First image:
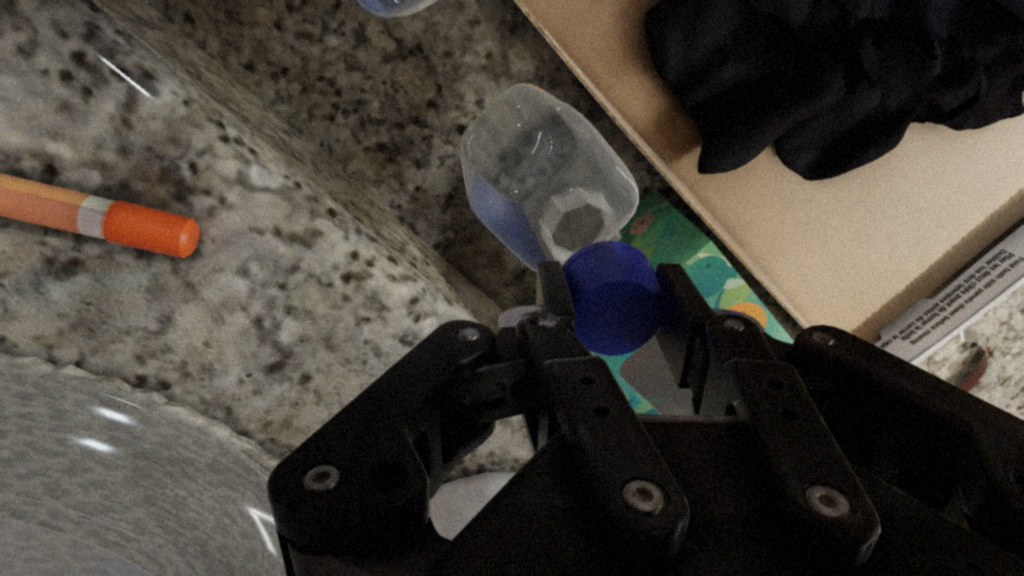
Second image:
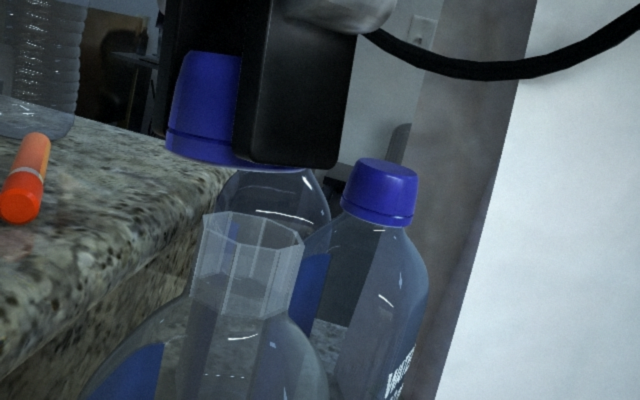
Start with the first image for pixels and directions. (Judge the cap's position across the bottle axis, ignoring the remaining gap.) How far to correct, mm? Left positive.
3 mm

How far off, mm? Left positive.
-3 mm

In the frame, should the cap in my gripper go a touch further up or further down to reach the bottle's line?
up

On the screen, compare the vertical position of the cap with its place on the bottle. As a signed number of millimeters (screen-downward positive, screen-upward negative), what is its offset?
+10 mm

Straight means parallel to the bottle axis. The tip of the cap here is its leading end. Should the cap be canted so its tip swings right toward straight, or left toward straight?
Left

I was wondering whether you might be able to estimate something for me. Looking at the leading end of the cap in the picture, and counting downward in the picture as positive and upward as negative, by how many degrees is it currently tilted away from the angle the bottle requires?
-3°

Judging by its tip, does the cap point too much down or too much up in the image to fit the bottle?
up
